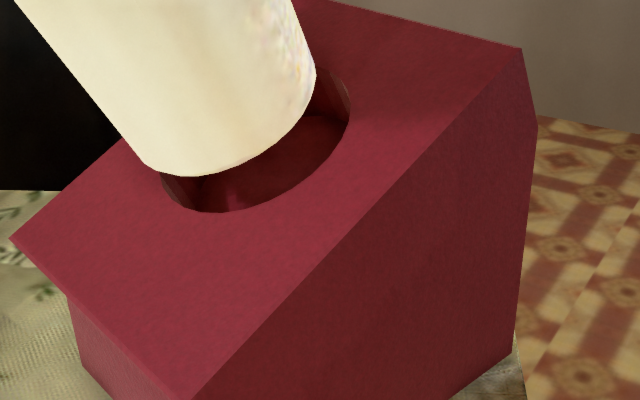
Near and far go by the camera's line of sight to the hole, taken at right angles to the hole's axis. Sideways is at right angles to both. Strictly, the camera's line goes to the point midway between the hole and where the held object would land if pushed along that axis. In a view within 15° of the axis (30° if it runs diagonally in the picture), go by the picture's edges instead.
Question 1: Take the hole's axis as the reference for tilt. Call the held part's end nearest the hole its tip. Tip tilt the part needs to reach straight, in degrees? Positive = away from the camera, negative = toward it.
+2°

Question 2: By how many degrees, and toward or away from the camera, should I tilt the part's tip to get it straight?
2 degrees, away from the camera.

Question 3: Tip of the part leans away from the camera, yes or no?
No

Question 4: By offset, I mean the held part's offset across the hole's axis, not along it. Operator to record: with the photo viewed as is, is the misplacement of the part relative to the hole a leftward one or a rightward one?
Leftward

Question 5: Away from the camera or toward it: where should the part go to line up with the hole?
Toward it

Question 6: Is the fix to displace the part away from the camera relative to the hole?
No

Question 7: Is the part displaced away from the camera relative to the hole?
Yes
